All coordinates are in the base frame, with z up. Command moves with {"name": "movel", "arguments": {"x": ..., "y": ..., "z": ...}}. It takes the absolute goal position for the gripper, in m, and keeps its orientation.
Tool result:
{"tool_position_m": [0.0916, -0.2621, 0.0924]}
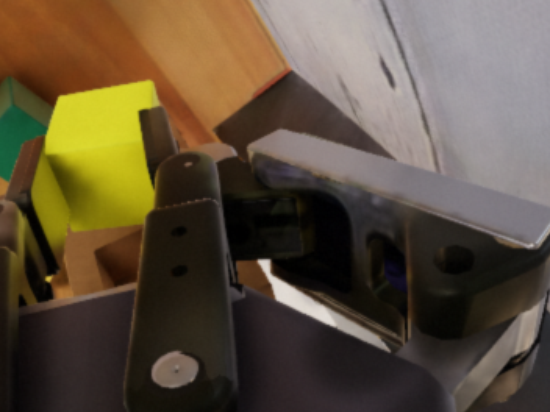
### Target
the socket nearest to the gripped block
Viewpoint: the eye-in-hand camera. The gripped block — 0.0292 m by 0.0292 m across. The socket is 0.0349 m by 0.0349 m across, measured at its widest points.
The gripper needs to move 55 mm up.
{"name": "movel", "arguments": {"x": 0.0916, "y": -0.2621, "z": 0.1474}}
